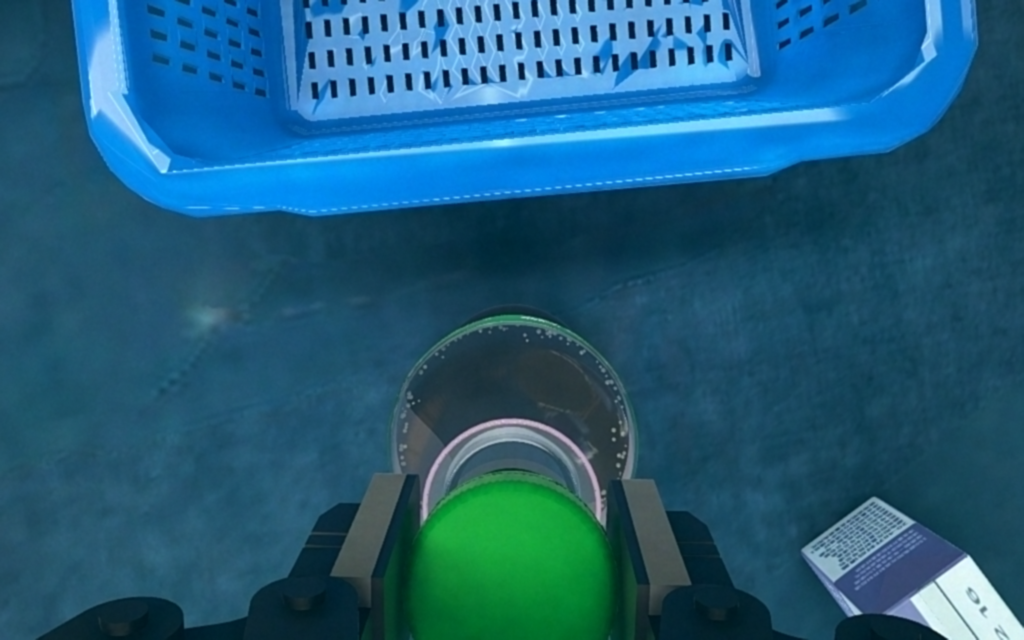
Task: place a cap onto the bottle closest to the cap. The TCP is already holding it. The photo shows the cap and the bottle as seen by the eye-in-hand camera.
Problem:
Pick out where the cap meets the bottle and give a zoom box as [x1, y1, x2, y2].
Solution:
[390, 340, 690, 640]
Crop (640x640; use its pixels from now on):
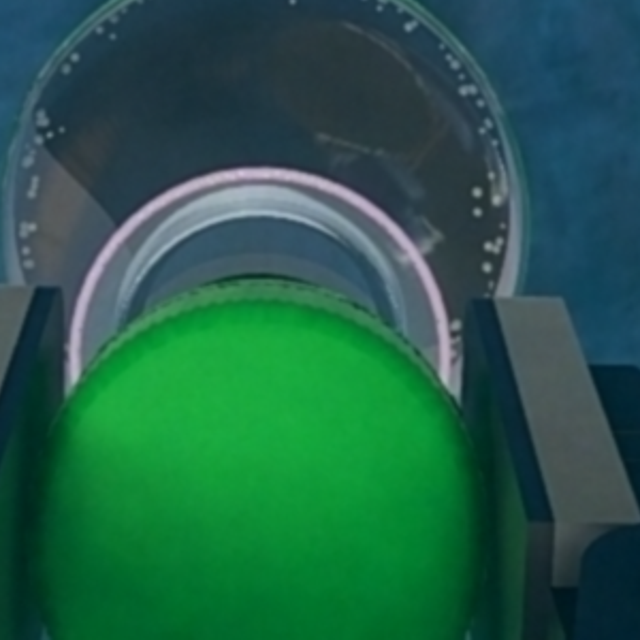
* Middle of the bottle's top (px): x=258, y=409
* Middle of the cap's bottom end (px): x=259, y=496
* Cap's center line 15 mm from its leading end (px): x=257, y=532
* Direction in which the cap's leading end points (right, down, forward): [0.01, 0.10, 1.00]
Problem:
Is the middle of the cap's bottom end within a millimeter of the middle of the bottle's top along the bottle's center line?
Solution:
No
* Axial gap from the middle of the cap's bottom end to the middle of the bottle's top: 16 mm
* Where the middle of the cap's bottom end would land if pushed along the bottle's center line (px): x=260, y=432
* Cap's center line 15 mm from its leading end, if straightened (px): x=259, y=568
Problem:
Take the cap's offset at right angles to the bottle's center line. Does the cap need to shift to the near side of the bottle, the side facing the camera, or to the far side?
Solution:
near
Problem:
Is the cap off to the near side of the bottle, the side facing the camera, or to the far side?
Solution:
far
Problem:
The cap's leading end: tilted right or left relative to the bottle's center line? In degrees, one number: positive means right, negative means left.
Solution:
+1
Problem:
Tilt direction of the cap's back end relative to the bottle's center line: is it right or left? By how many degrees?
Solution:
Left, 1°
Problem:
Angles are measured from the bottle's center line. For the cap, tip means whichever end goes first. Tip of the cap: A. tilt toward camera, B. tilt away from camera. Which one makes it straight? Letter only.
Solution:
A
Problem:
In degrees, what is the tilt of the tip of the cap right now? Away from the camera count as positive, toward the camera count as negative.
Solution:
+9°
